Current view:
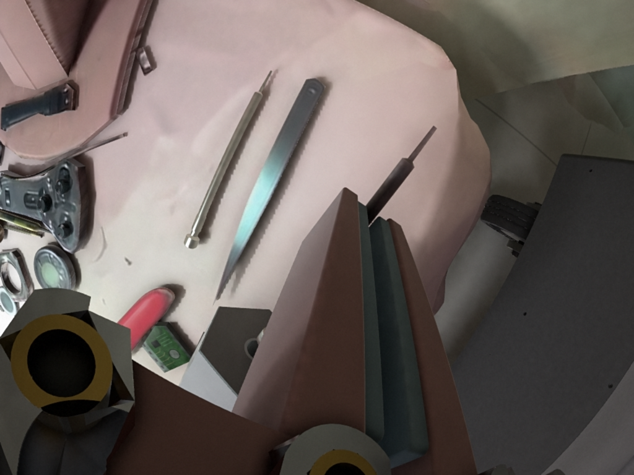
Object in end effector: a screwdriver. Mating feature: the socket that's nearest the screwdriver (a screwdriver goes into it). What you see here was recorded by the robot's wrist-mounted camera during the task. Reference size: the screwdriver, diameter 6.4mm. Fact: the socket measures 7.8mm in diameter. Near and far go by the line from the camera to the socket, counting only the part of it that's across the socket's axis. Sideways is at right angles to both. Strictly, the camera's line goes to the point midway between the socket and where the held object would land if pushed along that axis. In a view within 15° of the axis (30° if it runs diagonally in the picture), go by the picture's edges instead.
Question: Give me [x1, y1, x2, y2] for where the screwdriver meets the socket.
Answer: [220, 290, 320, 390]
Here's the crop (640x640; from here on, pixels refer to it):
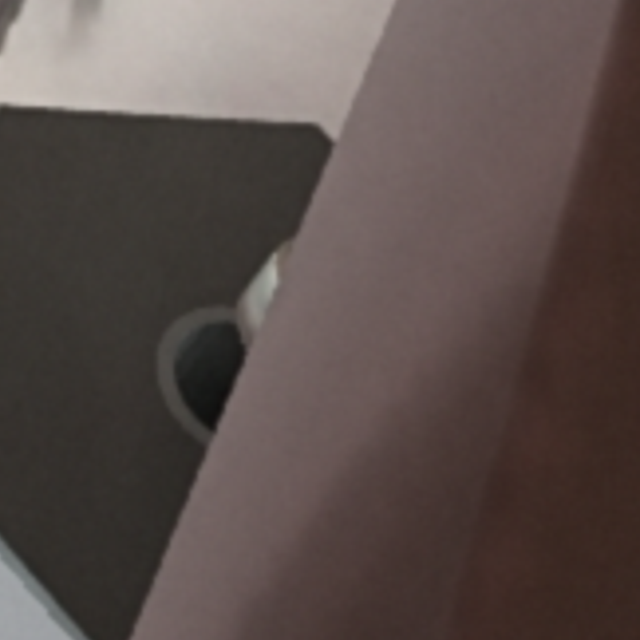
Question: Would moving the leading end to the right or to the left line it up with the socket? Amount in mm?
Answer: 0.3 mm left
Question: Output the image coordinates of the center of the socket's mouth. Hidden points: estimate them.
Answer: (241, 383)
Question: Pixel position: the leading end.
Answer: (283, 342)
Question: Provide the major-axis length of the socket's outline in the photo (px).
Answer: 146
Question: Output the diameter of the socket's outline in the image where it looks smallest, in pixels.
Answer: 111
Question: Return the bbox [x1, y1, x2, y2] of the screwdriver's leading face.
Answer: [228, 294, 336, 391]
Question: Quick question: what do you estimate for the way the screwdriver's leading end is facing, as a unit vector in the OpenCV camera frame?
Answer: [-0.57, 0.76, 0.32]
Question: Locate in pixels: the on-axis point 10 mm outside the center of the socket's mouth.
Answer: (319, 288)
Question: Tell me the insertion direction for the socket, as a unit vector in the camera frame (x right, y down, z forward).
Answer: [-0.52, 0.71, 0.48]
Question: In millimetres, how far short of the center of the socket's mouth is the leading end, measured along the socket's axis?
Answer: 4.7 mm
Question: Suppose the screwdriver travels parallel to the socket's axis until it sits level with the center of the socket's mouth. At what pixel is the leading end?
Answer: (247, 385)
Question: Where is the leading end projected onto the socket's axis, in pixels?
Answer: (277, 340)
